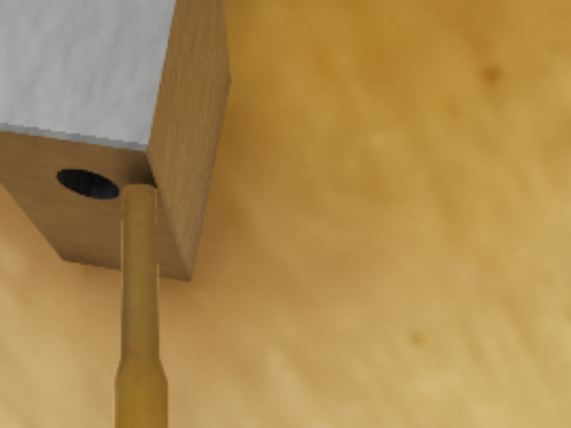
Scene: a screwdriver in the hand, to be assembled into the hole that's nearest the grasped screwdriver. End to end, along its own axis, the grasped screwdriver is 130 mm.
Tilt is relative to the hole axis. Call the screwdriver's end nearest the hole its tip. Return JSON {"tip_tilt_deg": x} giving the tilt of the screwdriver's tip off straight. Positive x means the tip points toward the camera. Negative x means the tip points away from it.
{"tip_tilt_deg": 5}
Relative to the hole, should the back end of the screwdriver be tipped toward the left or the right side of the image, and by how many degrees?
Toward the left side, 12 degrees
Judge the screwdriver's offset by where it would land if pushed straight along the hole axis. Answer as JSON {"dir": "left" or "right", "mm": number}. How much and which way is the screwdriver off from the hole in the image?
{"dir": "right", "mm": 5.3}
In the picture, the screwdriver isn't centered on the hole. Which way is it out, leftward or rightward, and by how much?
Rightward, 5.3 mm
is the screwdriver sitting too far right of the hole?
yes
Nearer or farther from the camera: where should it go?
farther
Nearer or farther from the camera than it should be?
nearer
